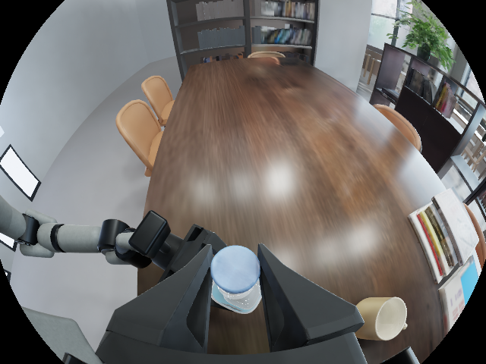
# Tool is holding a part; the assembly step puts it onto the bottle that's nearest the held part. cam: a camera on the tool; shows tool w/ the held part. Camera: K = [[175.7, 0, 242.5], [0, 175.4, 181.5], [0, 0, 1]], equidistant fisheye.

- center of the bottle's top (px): (233,279)
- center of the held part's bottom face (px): (235,272)
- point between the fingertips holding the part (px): (235,251)
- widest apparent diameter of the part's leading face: 45 px
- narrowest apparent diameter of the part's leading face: 42 px
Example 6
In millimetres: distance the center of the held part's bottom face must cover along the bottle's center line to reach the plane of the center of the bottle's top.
Hard to tell when looking along the axis: about 11 to 26 mm. A side view would settle it.
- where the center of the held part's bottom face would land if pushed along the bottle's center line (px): (238,276)
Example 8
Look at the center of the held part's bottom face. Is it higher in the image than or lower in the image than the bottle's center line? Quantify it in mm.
higher, 2.6 mm
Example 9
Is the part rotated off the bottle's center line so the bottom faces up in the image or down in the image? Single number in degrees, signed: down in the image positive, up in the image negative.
0
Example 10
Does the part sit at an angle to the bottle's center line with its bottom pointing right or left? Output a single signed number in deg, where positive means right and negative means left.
-4
